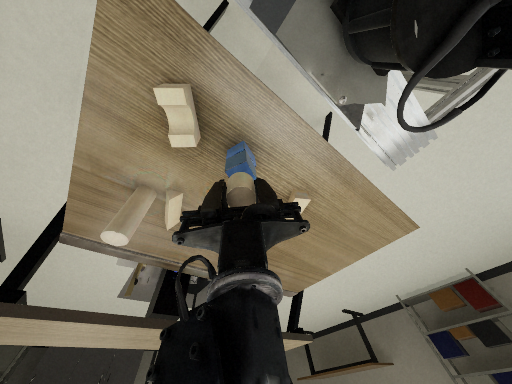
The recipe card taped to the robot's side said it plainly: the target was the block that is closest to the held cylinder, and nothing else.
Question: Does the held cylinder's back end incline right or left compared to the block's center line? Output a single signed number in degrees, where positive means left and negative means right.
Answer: 0
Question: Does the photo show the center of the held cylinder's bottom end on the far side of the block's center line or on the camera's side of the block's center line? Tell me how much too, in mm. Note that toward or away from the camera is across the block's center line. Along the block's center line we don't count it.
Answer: Far side, 0.5 mm
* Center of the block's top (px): (240, 175)
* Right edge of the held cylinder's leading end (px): (254, 183)
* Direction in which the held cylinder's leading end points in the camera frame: [-0.09, -0.55, 0.83]
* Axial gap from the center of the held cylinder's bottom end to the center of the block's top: 15.7 mm
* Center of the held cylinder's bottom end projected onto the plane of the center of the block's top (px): (240, 176)
